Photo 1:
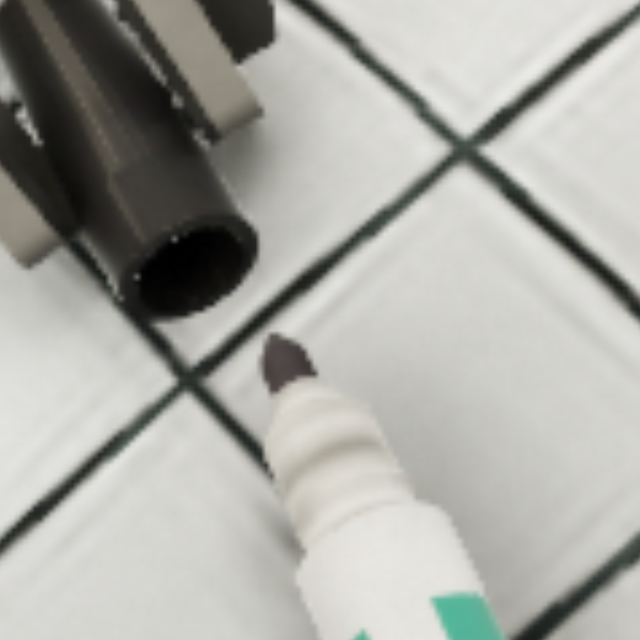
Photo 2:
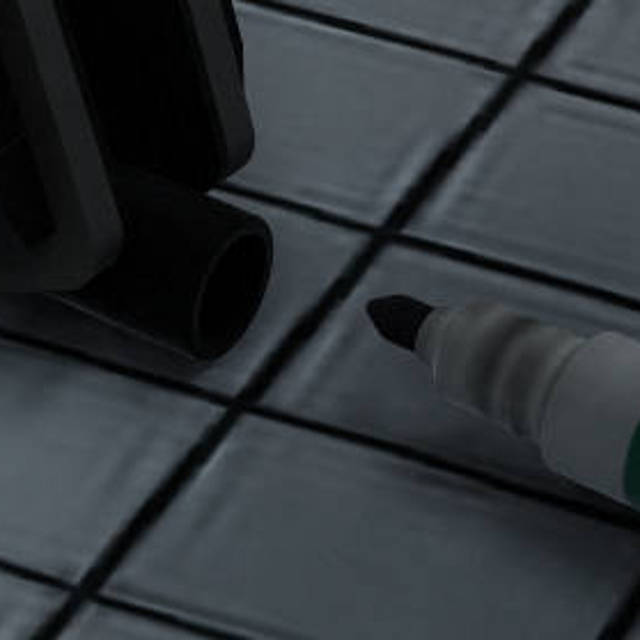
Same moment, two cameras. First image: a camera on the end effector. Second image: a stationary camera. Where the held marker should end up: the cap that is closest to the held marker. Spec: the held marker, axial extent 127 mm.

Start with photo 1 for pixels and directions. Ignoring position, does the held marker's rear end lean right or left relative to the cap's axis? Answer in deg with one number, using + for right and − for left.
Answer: -4
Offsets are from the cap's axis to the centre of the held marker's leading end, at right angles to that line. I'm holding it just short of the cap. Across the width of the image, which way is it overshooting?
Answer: To the right.
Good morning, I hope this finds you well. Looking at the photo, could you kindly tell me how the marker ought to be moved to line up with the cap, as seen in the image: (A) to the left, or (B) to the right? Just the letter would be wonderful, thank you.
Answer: A
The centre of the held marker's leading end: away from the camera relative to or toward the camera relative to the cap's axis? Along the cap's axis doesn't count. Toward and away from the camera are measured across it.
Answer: Toward
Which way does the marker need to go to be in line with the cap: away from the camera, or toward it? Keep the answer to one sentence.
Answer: It needs to go away from the camera.
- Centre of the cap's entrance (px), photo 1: (190, 270)
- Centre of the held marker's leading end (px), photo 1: (271, 335)
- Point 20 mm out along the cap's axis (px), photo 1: (272, 413)
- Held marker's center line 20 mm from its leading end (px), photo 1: (347, 497)
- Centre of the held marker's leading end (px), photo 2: (368, 305)
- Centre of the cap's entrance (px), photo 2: (232, 290)
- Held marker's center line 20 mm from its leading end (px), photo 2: (533, 378)
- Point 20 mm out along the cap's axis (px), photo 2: (401, 360)
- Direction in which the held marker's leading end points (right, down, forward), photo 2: [-0.77, -0.40, 0.50]
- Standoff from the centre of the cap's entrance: 13.5 mm
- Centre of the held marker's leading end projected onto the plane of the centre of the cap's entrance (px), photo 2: (255, 258)
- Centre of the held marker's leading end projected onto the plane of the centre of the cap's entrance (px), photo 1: (215, 241)
